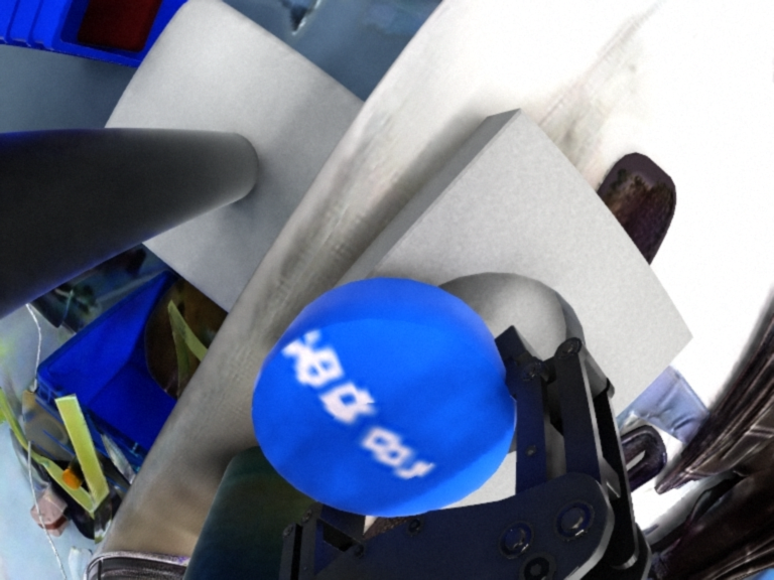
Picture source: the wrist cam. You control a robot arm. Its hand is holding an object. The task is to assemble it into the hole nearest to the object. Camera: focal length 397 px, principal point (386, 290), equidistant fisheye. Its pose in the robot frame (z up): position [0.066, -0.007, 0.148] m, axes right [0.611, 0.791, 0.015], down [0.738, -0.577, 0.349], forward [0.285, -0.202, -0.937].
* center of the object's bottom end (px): (388, 384)
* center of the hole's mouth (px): (482, 381)
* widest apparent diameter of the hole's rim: 224 px
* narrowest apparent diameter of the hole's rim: 181 px
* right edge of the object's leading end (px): (501, 363)
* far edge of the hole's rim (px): (493, 459)
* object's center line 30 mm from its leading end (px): (381, 448)
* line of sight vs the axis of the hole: 37°
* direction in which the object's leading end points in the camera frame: [0.06, -0.35, 0.93]
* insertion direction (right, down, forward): [-0.02, -0.35, 0.94]
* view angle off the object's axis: 34°
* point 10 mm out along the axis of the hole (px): (489, 398)
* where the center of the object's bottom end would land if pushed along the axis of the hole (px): (387, 378)
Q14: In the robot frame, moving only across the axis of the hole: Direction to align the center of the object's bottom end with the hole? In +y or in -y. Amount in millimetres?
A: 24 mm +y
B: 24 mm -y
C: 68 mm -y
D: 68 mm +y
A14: A
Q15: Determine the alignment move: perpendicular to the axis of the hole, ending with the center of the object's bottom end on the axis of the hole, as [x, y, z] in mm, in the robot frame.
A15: [21.5, 24.2, 0.0]
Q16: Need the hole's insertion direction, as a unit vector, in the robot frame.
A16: [0.00, 0.00, -1.00]
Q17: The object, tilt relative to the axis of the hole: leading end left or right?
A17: right
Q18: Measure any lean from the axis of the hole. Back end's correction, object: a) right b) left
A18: a
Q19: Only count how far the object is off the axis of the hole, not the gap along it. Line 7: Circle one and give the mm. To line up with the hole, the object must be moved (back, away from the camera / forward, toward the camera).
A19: Back, away from the camera, 10 mm
